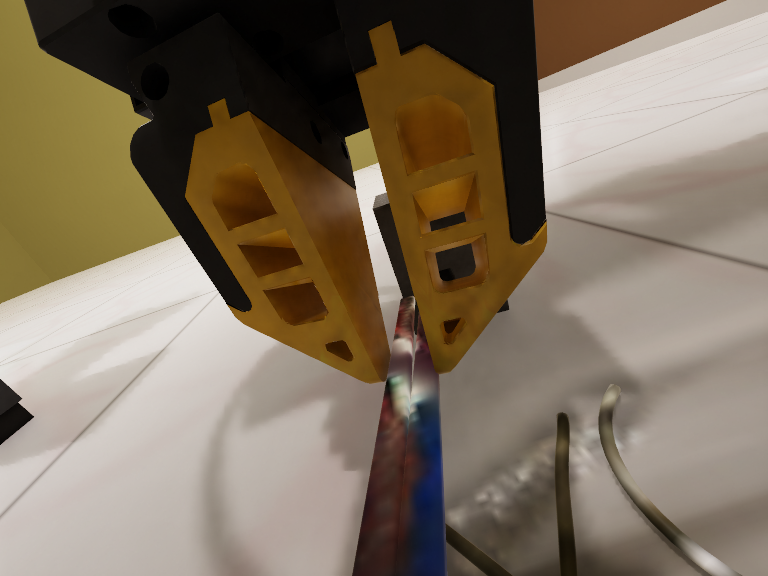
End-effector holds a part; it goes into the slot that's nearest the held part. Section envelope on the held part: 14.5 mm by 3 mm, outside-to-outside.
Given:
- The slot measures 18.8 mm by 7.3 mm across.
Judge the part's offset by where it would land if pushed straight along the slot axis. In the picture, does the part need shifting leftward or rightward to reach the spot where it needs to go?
It needs shifting rightward.

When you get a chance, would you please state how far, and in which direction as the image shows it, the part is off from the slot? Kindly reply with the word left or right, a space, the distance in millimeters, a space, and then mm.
left 8.2 mm

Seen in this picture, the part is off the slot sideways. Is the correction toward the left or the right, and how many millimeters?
Toward the right, 8.2 mm

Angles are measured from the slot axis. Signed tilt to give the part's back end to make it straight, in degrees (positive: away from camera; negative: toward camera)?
+8°

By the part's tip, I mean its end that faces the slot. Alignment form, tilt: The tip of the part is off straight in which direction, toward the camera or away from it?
The tip is off straight by 8° away from the camera.

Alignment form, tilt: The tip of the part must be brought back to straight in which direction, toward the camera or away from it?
The tip must be brought back 8° toward the camera.

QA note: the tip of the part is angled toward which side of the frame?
Right

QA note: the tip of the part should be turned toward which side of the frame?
Left
